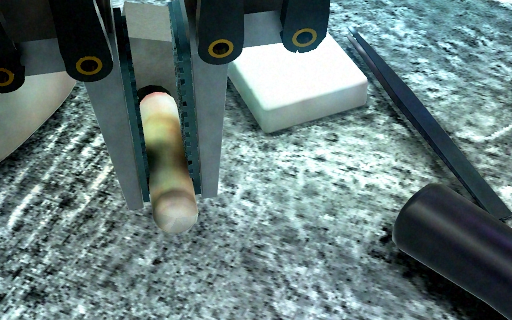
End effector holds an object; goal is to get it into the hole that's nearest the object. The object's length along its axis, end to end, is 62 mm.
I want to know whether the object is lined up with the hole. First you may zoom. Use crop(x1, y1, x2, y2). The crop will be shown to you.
crop(110, 90, 260, 240)
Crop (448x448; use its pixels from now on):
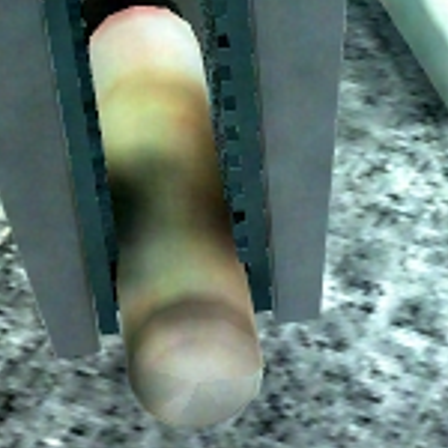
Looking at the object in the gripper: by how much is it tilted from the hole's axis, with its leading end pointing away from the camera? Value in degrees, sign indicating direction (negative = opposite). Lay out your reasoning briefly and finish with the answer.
Leading end at (142, 49)
50 mm back along its center line: (186, 308)
If it were straight, that would be at (190, 354)
The difference has a component of 43.7 px towards the camera
At about 7.35 px/mm, that's 43.7 / 7.35 = 5.9 mm
Its back end leans asin(5.9 / 50) = 7° that way, so its leading end points away from the camera
Answer: 7
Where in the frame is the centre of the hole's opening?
(125, 34)
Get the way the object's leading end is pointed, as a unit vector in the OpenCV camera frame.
[-0.18, -0.56, 0.81]
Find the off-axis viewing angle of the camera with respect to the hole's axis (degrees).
37 degrees
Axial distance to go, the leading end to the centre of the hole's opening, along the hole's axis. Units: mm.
4.0 mm
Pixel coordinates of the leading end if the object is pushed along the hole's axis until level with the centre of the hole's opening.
(138, 27)
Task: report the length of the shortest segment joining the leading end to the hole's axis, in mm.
1.8 mm
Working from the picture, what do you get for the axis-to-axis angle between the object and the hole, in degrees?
7 degrees
